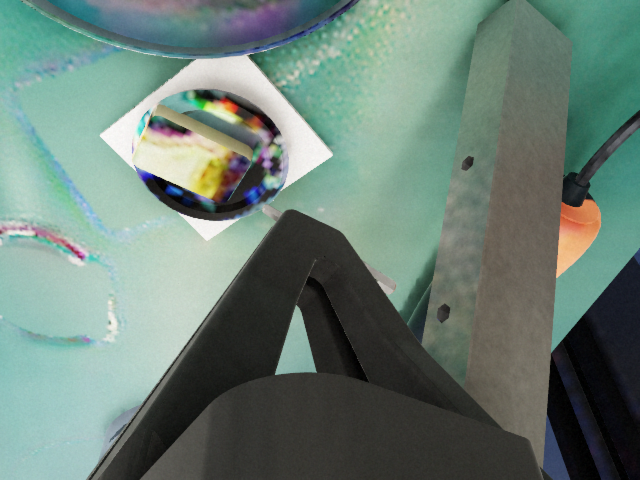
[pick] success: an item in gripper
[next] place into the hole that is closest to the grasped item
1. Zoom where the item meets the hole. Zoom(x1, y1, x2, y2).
zoom(330, 230, 460, 360)
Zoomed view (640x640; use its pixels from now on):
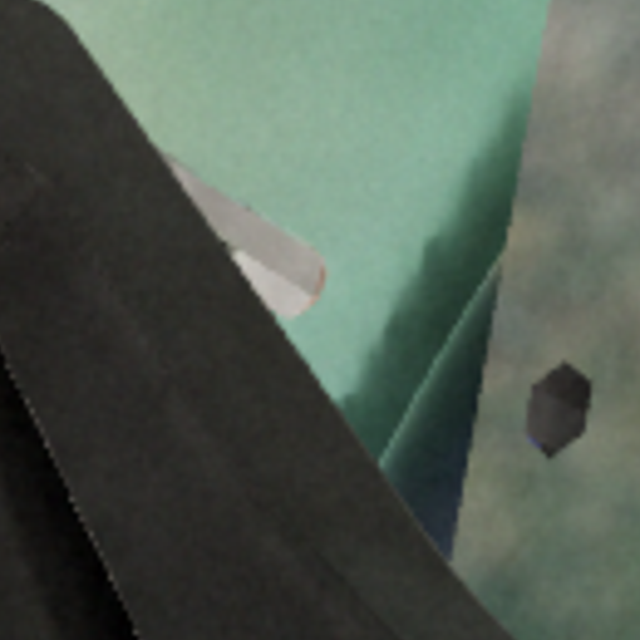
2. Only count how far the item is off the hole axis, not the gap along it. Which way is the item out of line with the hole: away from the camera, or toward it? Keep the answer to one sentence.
It is out of line away from the camera.
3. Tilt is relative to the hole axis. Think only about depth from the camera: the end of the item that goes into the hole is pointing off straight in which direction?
Toward the camera
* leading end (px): (311, 288)
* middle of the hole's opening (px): (557, 409)
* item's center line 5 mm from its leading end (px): (226, 235)
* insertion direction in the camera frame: [0.81, 0.43, 0.40]
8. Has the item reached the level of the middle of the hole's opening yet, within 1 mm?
no
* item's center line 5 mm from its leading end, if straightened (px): (228, 245)
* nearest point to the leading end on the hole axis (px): (339, 297)
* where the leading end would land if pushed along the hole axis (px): (527, 399)
